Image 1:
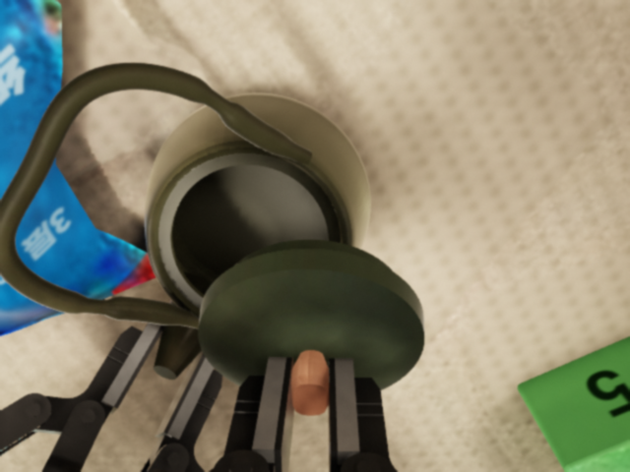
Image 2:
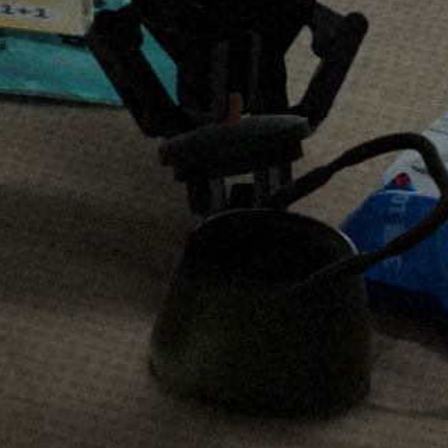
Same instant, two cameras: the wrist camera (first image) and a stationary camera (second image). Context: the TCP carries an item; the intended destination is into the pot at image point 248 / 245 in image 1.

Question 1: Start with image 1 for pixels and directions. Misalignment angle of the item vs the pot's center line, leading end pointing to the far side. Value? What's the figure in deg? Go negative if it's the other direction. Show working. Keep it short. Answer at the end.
If it were straight, the item would be seen about 25° from end-on
It's seen about 51° from end-on
Its tail end leans 51 - 25 = 26° to the far side, so its leading end points to the near side
Answer: -26
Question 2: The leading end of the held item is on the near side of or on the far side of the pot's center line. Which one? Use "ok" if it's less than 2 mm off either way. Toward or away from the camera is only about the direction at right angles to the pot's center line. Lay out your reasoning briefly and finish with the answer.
Image 1: leading end at [312, 304], pot at [248, 245]
Image 2: leading end at [239, 168], pot at [273, 246]
Let g be the gap along the axis, d the offset away from image 1's camera, and s the offset to the right in image 1
s ≈ 23.6 mm
In image 1 it looks 12.2 mm out along the axis: 0.35 g + 0.93 d - 0.14 s = 12.2
In image 2 it looks 31.4 mm out along the axis: 0.89 g + 0.35 d - 0.3 s = 31.4
Solving: g = 43.1 mm, d = 0.5 mm
Answer: ok
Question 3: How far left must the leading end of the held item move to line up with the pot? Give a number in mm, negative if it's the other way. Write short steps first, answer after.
Leading end at [312, 304], pot at [248, 245]
Gap along the axis ≈ 43.2 mm
Pushed straight in, it lands at [312, 255]
Its miss has a component of 63.9 px right
Scale that way ≈ 2.7 px/mm
Offset = 63.9 / 2.7 = 23.7 mm
Answer: 23.7
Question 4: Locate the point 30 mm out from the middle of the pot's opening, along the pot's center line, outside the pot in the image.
[240, 276]
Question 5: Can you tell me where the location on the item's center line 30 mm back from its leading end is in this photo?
[309, 390]
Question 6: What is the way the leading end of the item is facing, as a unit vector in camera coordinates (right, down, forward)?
[0.03, -0.71, 0.71]
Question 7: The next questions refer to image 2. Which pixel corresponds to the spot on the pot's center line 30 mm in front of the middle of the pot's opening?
[280, 185]
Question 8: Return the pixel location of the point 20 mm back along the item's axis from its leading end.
[230, 122]
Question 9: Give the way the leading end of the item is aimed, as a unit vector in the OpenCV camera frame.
[0.19, 0.97, 0.12]
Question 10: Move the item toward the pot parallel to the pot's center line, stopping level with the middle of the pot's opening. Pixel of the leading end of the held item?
[229, 257]
